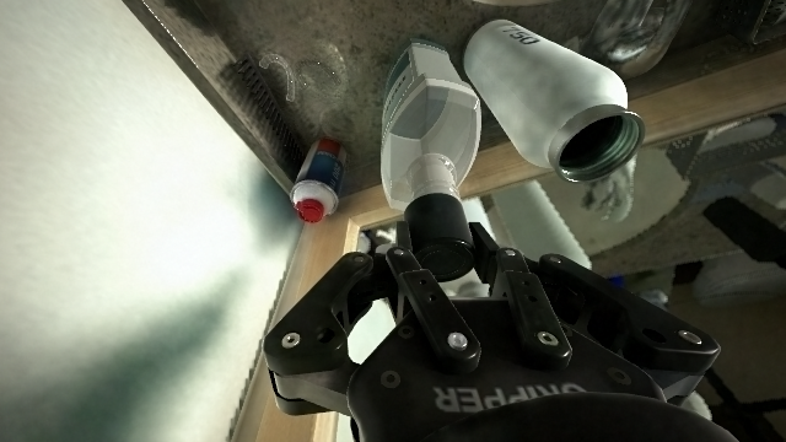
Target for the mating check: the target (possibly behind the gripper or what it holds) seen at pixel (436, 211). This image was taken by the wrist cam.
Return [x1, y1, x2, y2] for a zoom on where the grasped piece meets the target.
[380, 160, 510, 290]
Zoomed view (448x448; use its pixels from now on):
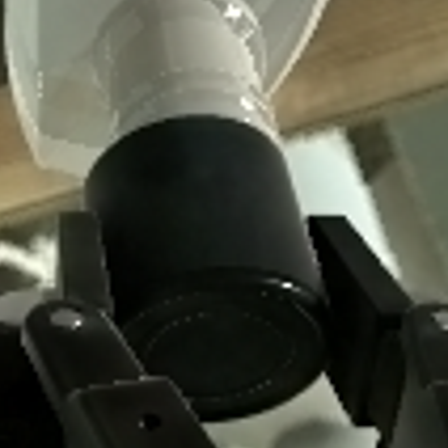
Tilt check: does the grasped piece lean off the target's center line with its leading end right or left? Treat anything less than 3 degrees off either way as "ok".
ok
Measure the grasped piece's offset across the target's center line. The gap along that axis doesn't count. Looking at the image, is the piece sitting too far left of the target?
Yes
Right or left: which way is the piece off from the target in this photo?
It's off to the left.
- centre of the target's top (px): [196, 178]
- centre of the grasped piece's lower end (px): [185, 194]
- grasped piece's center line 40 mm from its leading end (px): [213, 356]
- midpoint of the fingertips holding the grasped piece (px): [193, 256]
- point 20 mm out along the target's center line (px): [209, 249]
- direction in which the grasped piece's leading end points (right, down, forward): [-0.01, -0.69, 0.72]
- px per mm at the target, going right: 4.9
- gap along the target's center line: 6.3 mm
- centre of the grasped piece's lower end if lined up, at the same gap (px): [200, 199]
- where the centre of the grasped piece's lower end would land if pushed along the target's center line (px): [181, 173]
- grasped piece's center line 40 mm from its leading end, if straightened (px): [212, 357]
